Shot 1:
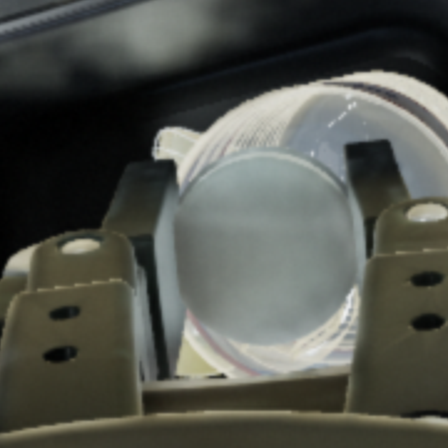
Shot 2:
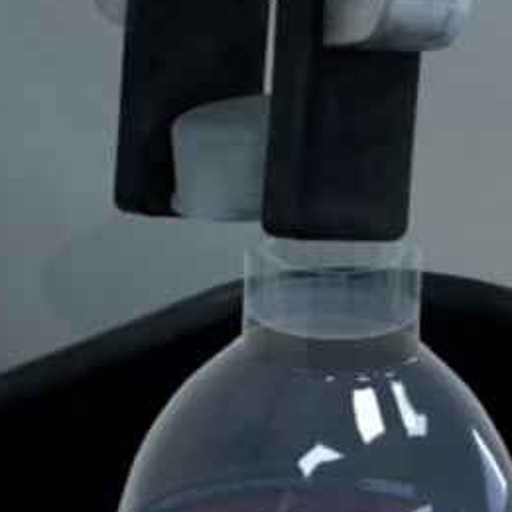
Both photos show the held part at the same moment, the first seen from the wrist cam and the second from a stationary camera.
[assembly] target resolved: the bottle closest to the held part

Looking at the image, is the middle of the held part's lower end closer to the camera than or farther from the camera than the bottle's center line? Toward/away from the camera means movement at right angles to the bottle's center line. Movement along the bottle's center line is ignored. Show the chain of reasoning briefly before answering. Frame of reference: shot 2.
Shot 2: leading end at (275, 196), bottle at (333, 249)
Shot 1: leading end at (266, 243), bottle at (274, 296)
Let g be the gap along the axis, d the offset away from shot 2's camera, and s the offset to the right in shot 2
s ≈ -8.4 mm
In shot 2 it looks 7.2 mm out along the axis: 0.95 g + 0.33 d = 7.2
In shot 1 it looks -6.2 mm across the axis (right is positive): 1.0 d + 0.03 s = -6.2
Solving: g = 9.6 mm, d = -5.9 mm
So: closer
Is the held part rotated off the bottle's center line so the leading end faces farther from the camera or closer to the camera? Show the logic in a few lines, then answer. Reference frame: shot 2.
Leading end at (275, 196)
10 mm back along its center line: (268, 127)
If it were straight, that would be at (277, 128)
The difference has a component of 2.0 px farther from the camera
At about 2.14 px/mm, that's 2.0 / 2.14 = 0.9 mm
Its tail end leans asin(0.9 / 10) = 5° that way, so its leading end points closer to the camera
So: closer
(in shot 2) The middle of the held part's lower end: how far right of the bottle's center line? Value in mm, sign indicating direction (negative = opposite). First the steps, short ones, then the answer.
Leading end at (275, 196), bottle at (333, 249)
Gap along the axis ≈ 9.7 mm
Pushed straight on, it lands at (274, 261)
Its miss has a component of 59.0 px left
Scale that way ≈ 7.04 px/mm
Offset = 59.0 / 7.04 = 8.4 mm
So: -8.4
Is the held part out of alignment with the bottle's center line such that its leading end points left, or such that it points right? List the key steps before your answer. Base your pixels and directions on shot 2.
Leading end at (275, 196)
10 mm back along its center line: (268, 127)
If it were straight, that would be at (277, 128)
The difference has a component of 9.5 px left
At about 7.16 px/mm, that's 9.5 / 7.16 = 1.3 mm
Its tail end leans asin(1.3 / 10) = 7° that way, so its leading end points right
So: right
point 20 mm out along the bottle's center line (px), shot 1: (249, 325)
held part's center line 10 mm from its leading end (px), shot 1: (264, 251)
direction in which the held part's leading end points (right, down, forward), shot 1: [0.12, 0.15, 0.98]
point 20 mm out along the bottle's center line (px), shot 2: (337, 115)
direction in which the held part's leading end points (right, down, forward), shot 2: [0.09, 0.96, 0.28]
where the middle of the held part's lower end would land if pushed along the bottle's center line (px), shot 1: (277, 233)
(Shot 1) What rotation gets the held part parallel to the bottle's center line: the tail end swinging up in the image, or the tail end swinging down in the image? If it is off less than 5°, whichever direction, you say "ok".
ok
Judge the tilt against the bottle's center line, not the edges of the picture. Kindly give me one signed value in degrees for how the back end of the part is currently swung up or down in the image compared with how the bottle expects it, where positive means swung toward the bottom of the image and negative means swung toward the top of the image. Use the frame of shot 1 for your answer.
-3°
